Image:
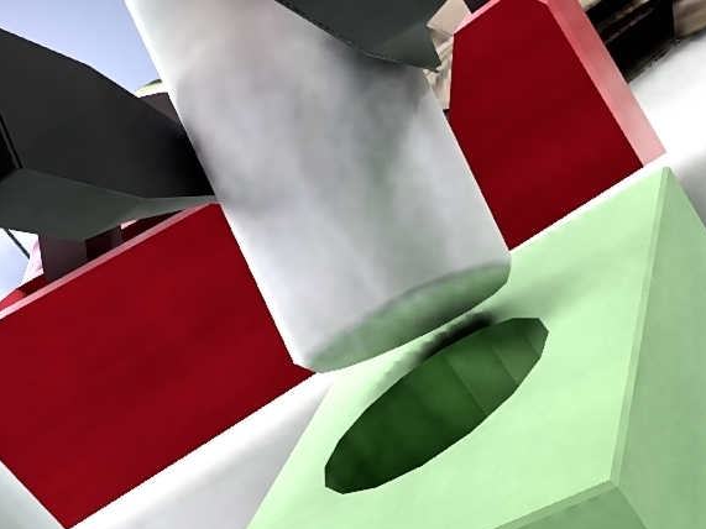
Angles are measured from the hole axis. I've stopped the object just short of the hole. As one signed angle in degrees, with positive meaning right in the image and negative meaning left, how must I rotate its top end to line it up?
-11.0°

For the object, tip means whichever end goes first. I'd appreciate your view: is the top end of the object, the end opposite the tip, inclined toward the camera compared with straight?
No

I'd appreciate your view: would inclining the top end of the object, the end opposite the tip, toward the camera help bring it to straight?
Yes

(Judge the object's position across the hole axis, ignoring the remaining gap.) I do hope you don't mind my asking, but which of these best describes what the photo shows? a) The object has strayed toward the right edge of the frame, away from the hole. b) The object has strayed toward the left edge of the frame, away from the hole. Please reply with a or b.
a

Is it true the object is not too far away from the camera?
No

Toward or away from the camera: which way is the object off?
Away from the camera

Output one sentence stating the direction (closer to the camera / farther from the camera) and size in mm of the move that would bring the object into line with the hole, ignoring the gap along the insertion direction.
Move it 12.4 mm closer to the camera.
